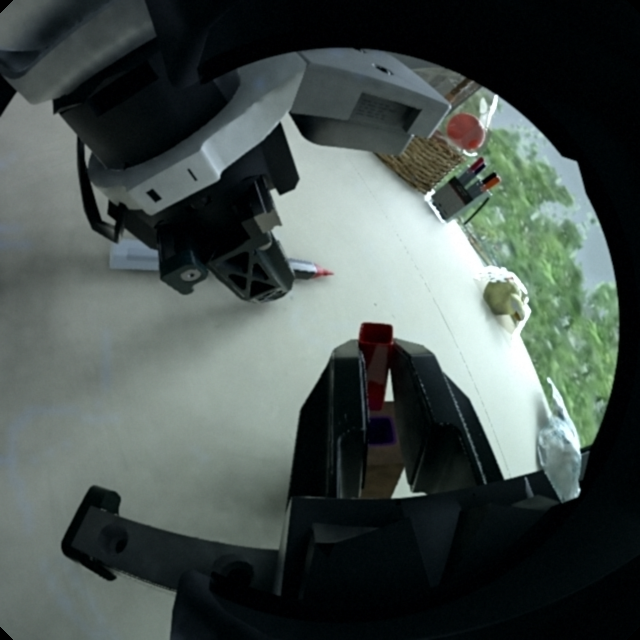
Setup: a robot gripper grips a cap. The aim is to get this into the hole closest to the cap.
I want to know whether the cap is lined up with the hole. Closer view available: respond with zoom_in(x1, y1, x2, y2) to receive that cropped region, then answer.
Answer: zoom_in(290, 290, 460, 460)
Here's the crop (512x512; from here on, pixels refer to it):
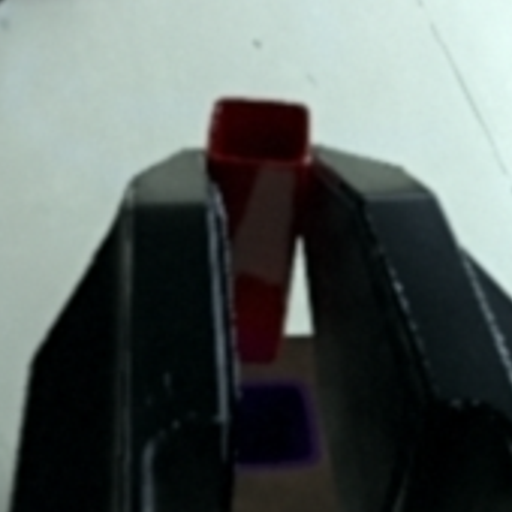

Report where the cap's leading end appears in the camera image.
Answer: (243, 335)

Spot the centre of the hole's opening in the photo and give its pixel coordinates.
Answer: (261, 423)

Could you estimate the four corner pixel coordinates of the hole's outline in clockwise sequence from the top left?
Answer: (209, 388), (301, 384), (315, 460), (217, 465)

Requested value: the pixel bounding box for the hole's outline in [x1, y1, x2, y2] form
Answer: [209, 384, 315, 465]

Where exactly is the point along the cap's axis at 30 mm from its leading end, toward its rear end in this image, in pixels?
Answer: (257, 165)

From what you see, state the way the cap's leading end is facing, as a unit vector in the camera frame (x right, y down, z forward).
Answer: [0.06, 0.80, 0.60]

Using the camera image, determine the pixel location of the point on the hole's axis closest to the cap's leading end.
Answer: (267, 392)

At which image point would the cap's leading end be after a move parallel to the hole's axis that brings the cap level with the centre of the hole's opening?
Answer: (238, 366)

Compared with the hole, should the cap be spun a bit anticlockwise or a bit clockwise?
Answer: anticlockwise

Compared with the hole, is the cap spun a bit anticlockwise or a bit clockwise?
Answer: clockwise

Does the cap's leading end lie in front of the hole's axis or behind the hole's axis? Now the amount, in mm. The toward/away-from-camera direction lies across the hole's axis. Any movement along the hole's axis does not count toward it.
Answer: Behind, 9.0 mm

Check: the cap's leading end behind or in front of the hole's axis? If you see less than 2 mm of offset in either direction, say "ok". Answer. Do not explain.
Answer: Behind

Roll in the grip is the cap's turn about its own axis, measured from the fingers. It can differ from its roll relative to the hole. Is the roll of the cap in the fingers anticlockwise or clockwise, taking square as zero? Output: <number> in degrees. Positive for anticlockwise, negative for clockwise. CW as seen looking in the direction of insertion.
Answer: -10

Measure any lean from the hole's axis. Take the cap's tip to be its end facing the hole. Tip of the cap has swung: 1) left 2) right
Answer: 2

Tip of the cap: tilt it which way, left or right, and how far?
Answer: 2° to the left

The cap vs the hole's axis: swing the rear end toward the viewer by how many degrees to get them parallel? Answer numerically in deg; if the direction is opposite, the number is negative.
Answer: -4

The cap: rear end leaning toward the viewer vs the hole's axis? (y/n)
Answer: Yes
